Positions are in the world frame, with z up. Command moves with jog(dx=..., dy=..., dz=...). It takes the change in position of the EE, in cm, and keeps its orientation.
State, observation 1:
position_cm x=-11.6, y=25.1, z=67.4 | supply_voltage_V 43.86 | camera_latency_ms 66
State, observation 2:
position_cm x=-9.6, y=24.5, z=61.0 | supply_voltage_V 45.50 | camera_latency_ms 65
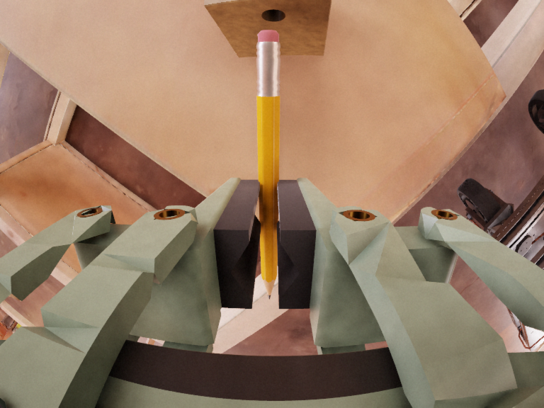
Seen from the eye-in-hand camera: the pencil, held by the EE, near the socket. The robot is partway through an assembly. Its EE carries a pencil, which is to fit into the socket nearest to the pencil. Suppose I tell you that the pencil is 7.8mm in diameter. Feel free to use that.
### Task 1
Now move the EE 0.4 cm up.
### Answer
jog(dx=0.0, dy=0.0, dz=0.4)
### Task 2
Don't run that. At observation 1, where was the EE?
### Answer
x=-11.6, y=25.1, z=67.4
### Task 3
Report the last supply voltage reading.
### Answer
45.50 V
